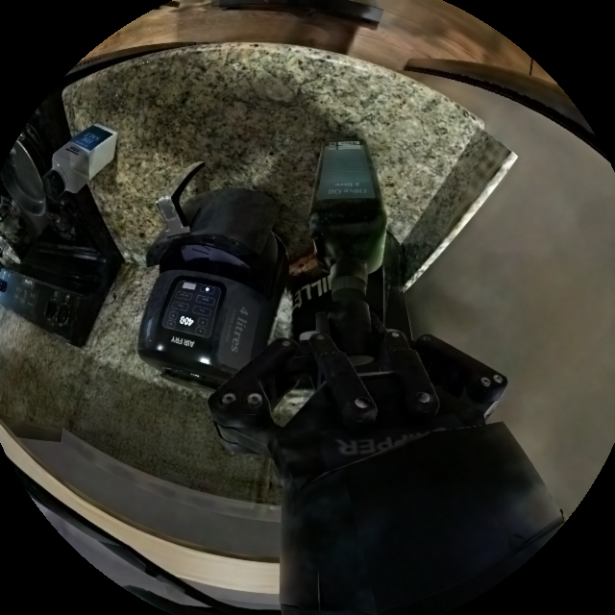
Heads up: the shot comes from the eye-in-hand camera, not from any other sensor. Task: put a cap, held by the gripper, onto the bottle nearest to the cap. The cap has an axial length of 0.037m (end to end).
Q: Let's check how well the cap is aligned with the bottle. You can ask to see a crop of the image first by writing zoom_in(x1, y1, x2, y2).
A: zoom_in(250, 240, 410, 400)
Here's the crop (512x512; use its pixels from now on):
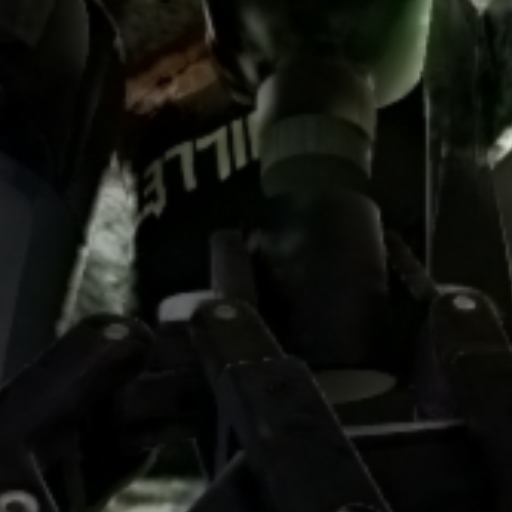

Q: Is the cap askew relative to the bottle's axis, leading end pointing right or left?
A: Left

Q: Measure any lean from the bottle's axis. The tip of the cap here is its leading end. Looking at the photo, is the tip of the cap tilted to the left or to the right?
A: To the left.

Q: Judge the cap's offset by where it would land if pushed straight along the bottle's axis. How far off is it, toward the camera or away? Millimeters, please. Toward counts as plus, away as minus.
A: +13.4 mm

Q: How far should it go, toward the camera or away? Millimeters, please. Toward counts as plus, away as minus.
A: -13.4 mm
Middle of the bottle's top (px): [315, 185]
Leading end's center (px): [309, 222]
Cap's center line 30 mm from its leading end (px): [322, 354]
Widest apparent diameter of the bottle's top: 109 px
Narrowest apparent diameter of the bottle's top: 61 px
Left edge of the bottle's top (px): [260, 184]
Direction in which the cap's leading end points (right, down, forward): [-0.02, -0.89, 0.46]
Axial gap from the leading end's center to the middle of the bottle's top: 18.6 mm
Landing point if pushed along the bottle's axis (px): [311, 153]
